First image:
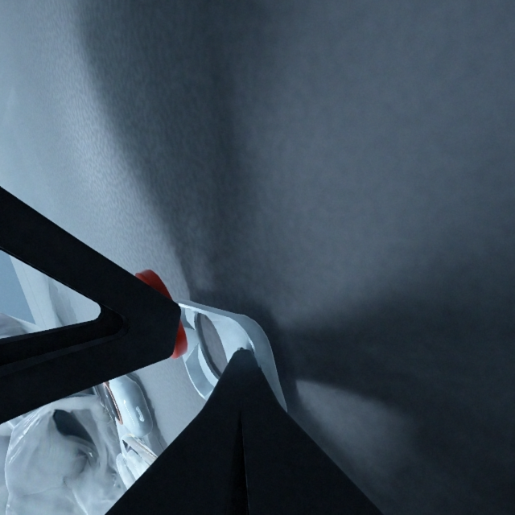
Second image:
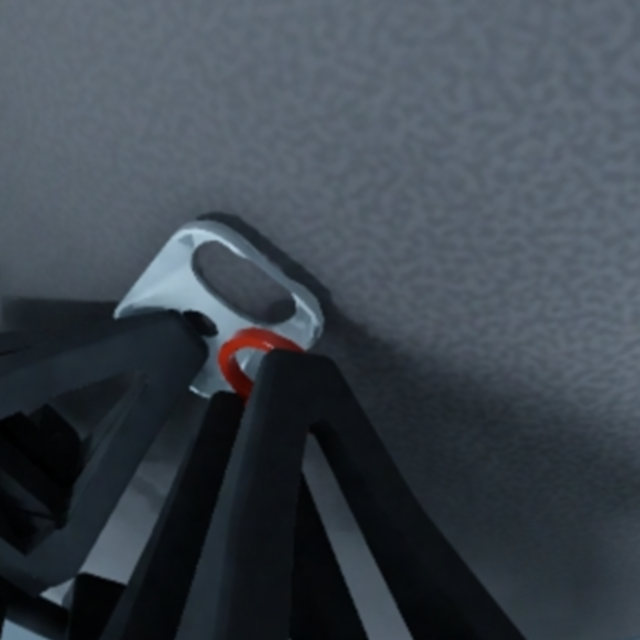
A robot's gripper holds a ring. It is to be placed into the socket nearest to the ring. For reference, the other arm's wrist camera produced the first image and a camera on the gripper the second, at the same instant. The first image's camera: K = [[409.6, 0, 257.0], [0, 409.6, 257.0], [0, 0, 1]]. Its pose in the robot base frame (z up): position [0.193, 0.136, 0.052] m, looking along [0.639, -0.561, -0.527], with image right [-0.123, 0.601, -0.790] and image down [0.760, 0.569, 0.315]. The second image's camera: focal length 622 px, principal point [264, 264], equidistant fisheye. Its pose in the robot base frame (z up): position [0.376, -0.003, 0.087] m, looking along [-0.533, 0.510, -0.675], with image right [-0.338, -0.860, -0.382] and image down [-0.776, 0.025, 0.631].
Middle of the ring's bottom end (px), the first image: [166, 311]
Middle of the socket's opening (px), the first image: [216, 363]
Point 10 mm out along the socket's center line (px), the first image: [187, 379]
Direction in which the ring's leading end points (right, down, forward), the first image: [0.78, -0.38, 0.50]
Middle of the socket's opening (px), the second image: [206, 325]
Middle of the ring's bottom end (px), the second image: [285, 376]
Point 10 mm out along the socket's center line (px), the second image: [185, 358]
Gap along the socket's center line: 6.1 mm
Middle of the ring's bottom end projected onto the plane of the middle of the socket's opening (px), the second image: [295, 355]
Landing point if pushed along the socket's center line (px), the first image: [184, 303]

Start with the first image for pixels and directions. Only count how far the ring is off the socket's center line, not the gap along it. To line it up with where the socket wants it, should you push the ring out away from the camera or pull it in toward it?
Pull in

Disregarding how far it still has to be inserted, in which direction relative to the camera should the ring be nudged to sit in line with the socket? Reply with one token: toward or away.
toward

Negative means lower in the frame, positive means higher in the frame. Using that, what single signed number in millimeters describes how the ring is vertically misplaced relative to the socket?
+20.7 mm

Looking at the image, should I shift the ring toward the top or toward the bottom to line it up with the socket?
Shift it toward the bottom of the image.

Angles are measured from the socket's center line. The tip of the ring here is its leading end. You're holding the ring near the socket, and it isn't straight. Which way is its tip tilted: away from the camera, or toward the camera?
toward

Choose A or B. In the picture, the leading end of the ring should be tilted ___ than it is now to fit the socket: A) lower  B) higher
A

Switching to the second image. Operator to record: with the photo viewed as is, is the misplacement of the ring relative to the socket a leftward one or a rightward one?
Rightward
